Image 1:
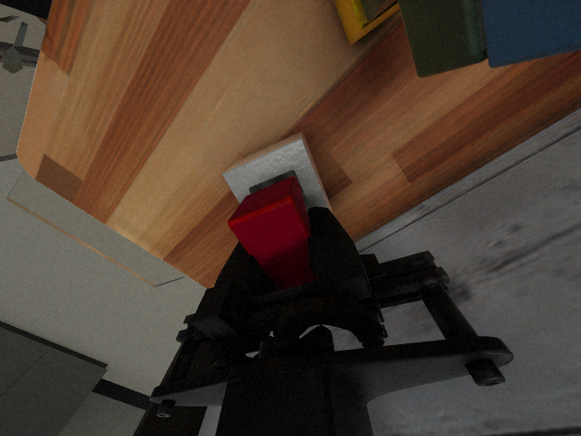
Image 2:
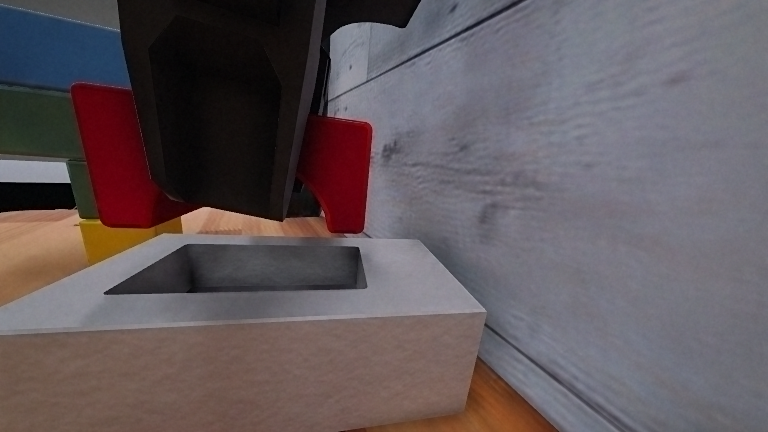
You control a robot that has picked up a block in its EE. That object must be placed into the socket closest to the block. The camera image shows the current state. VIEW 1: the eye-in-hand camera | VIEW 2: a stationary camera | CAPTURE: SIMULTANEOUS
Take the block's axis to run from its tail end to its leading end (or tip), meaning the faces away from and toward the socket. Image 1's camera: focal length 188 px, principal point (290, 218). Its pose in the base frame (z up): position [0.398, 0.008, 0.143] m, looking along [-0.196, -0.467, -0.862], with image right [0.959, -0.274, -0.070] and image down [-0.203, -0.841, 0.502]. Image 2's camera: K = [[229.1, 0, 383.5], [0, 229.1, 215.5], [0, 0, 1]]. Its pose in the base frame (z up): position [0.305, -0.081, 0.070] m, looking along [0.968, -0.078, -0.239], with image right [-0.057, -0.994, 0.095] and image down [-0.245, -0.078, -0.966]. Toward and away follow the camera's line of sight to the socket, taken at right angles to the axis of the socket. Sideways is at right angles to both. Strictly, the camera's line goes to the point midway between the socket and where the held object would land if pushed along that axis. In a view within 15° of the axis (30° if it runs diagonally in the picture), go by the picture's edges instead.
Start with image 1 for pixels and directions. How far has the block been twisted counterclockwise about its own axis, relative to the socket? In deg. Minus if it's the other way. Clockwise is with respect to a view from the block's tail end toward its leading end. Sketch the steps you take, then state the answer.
Across its leading end, its midline runs from (270, 235) to (315, 219)
Matched to the socket, that would run from (270, 235) to (315, 220)
So it's rolled about 1° counterclockwise
Answer: +1

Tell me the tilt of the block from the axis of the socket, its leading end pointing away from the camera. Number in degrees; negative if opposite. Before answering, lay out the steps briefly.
Leading end at (292, 228)
20 mm back along its center line: (290, 249)
If it were straight, that would be at (289, 249)
The difference has a component of 0.0 px towards the camera
At about 1.54 px/mm, that's 0.0 / 1.54 = 0.0 mm
Its tail end leans asin(0.0 / 20) = 0° that way
Answer: 0

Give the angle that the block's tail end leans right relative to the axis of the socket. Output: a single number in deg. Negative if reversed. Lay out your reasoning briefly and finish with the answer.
Leading end at (292, 228)
20 mm back along its center line: (290, 249)
If it were straight, that would be at (289, 249)
The difference has a component of 0.4 px right
At about 1.98 px/mm, that's 0.4 / 1.98 = 0.2 mm
Its tail end leans asin(0.2 / 20) = 1° that way, so its leading end points left
Answer: +1

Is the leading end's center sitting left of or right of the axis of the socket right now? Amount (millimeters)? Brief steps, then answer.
Leading end at (292, 228), socket at (290, 219)
Gap along the axis ≈ 14.1 mm
Pushed straight in, it lands at (293, 216)
Its miss has a component of 2.9 px right
Scale that way ≈ 1.51 px/mm
Offset = 2.9 / 1.51 = 1.9 mm
Answer: Right, 1.9 mm

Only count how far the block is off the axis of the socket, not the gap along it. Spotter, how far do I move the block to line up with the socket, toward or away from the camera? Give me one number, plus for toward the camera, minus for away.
-2.6 mm

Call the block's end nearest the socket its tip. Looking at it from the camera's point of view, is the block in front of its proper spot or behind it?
front
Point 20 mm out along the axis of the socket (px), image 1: (287, 237)
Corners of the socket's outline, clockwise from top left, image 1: (247, 188), (293, 169), (327, 246), (287, 257)
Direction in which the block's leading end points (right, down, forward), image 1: [0.06, -0.50, 0.86]
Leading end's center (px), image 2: (264, 217)
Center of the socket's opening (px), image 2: (267, 263)
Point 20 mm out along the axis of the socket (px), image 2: (265, 201)
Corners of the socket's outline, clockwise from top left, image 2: (99, 295), (186, 243), (358, 246), (368, 289)
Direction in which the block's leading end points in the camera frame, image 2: [-0.10, 0.97, 0.23]
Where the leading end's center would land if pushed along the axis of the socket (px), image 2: (265, 259)
